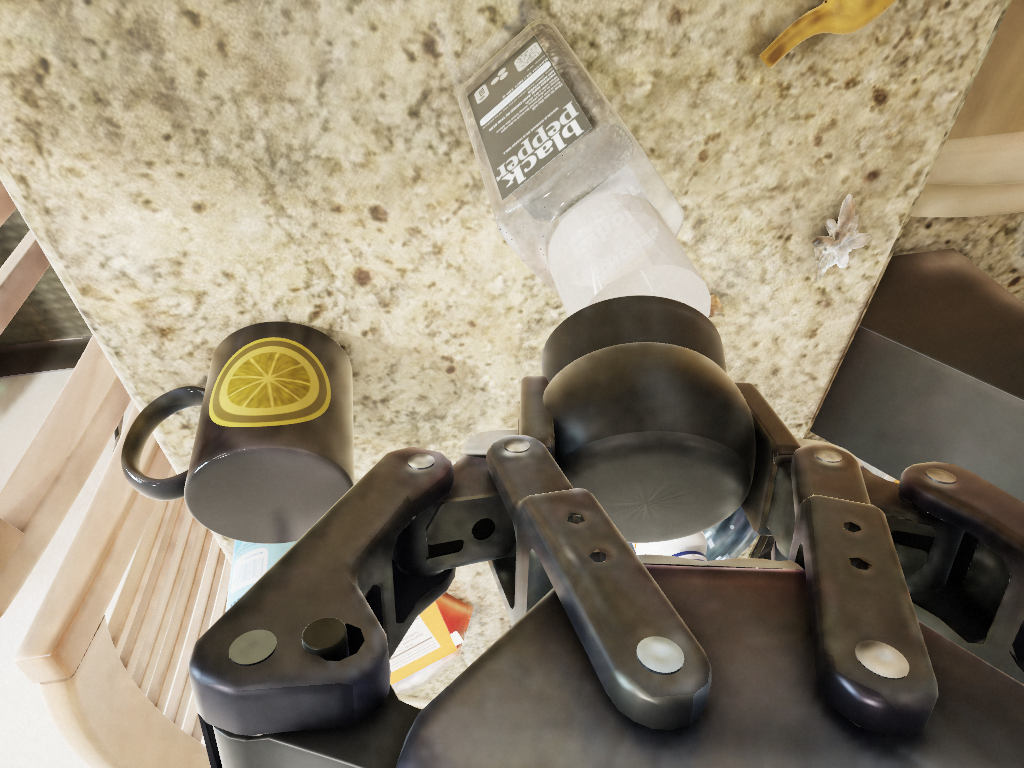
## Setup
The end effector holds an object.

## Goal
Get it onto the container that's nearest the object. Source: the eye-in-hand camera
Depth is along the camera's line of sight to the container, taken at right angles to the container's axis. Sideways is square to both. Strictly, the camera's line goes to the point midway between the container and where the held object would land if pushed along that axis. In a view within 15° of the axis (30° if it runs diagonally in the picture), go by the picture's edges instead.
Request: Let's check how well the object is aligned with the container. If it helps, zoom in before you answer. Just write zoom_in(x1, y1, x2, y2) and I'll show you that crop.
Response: zoom_in(390, 130, 890, 630)
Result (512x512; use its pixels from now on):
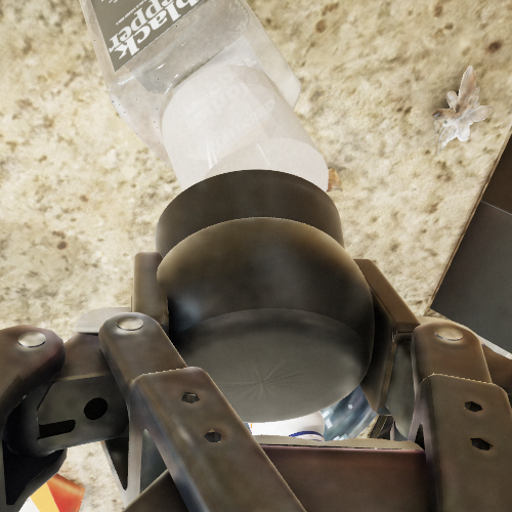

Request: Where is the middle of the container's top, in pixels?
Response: [260, 197]

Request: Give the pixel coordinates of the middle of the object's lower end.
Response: [245, 236]

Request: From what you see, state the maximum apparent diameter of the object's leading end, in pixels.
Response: 186 px

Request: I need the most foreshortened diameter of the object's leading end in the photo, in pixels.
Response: 123 px

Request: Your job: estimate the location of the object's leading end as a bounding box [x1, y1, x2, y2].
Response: [155, 168, 340, 291]

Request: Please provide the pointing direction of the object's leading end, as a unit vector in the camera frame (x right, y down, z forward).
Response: [0.03, -0.76, 0.65]

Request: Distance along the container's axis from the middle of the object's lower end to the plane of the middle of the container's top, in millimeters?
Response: 23.7 mm

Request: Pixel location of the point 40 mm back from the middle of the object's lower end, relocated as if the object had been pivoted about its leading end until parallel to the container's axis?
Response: [301, 358]

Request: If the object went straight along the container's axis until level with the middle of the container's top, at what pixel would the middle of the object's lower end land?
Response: [220, 180]

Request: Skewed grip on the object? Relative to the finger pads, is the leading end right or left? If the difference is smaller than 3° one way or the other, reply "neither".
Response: neither

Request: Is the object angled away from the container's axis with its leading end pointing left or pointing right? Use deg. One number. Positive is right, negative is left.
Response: 13

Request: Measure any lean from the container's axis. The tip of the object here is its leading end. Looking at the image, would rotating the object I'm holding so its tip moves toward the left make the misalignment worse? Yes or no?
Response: No

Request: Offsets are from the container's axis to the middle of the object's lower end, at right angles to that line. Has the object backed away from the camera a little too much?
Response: No

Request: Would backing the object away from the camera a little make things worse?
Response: No

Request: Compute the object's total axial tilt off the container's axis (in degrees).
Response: 13°

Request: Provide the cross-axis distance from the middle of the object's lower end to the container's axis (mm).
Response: 15.4 mm
